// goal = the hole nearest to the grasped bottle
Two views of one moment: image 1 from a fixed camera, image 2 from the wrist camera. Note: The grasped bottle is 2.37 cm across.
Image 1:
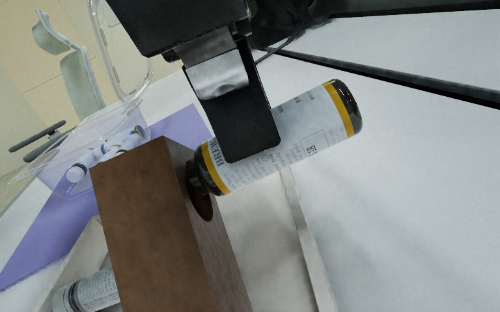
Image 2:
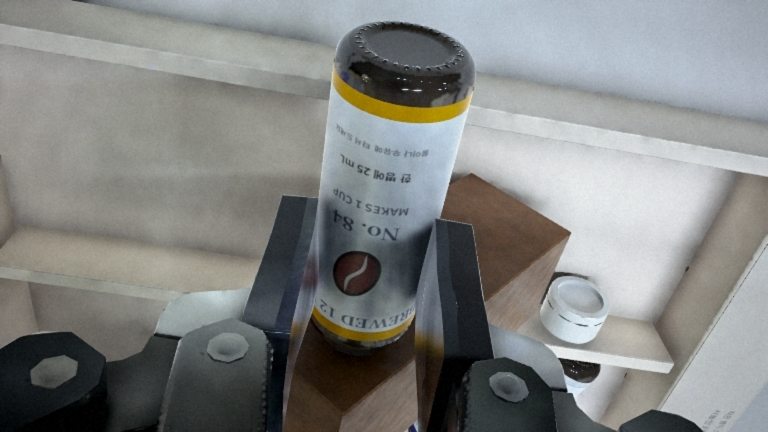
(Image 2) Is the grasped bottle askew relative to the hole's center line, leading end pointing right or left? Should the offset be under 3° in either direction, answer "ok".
ok
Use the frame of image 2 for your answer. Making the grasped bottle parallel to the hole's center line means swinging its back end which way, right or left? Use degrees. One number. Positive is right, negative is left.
1
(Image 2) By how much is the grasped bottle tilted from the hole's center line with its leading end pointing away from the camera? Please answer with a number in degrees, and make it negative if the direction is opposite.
2
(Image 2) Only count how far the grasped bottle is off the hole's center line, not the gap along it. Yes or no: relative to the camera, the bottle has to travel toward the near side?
No
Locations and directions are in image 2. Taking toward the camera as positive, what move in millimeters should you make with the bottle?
-8 mm
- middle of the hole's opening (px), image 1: (199, 194)
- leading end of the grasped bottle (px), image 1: (195, 178)
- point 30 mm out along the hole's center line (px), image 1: (264, 168)
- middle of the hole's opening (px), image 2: (357, 310)
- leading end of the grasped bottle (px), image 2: (357, 327)
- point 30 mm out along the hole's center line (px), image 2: (379, 210)
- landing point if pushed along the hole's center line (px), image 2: (355, 335)
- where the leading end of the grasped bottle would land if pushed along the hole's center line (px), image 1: (190, 180)
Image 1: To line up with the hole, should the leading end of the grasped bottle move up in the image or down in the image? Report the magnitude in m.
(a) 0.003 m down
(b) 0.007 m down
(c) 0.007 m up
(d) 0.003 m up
b
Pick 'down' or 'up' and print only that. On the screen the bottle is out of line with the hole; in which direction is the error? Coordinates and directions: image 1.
up
